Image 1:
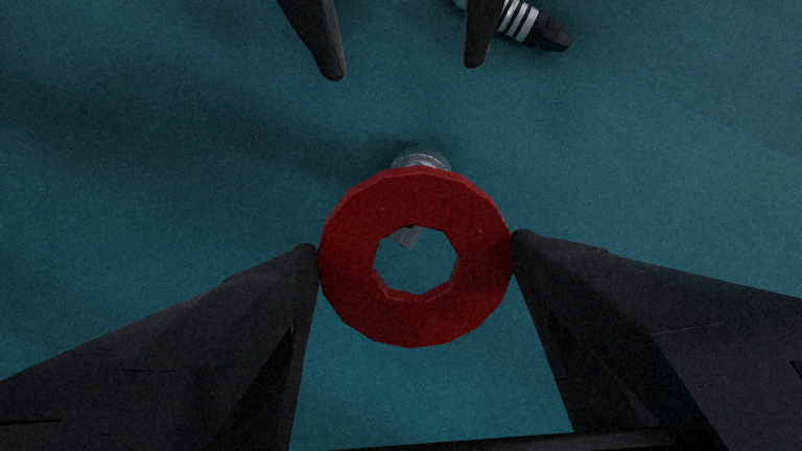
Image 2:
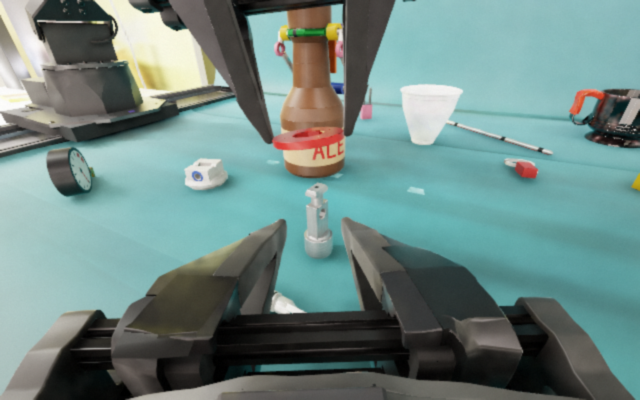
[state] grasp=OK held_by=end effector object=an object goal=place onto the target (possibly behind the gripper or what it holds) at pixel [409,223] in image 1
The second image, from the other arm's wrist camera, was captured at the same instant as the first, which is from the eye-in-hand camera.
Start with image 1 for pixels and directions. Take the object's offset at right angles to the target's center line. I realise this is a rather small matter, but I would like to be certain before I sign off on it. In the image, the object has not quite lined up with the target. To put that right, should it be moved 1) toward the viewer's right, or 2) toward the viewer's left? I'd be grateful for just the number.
2
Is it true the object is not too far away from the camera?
Yes
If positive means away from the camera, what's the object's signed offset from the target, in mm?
-3.2 mm
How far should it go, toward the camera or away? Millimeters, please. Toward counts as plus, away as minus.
-3.2 mm
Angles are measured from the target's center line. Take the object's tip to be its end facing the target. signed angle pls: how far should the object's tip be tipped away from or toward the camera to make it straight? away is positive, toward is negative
+5°
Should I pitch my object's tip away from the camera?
Yes.
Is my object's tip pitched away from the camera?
No.
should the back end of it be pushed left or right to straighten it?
left
